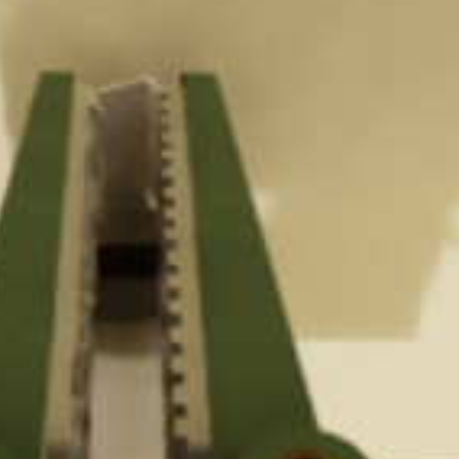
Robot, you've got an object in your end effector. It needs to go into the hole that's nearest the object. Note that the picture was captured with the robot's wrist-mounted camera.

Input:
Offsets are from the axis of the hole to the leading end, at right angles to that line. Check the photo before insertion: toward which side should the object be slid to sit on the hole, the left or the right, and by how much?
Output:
The left, 0.7 mm
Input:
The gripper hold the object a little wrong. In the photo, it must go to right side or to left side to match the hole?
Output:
Left side
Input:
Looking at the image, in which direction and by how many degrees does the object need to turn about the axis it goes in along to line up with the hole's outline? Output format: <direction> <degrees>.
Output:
clockwise 23.5
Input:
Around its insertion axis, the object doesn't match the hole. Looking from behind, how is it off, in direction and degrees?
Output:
Counter-clockwise by 23.5°
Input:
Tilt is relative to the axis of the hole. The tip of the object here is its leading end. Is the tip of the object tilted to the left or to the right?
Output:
The tip is tilted to the left.
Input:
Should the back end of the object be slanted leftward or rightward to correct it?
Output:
It should be slanted leftward.
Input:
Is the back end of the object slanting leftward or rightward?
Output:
It slants rightward.
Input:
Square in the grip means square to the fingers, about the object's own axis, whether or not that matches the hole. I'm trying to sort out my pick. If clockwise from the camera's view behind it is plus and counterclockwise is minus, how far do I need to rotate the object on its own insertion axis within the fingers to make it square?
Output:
23.2°
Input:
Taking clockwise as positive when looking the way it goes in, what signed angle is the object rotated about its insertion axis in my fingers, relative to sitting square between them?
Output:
-23.2°
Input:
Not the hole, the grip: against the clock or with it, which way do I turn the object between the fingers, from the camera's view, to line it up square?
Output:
with
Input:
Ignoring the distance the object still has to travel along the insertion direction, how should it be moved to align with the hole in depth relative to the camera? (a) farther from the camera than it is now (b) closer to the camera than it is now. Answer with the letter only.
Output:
b
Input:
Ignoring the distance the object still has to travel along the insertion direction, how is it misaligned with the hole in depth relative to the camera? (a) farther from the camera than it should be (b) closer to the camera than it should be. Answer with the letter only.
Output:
a
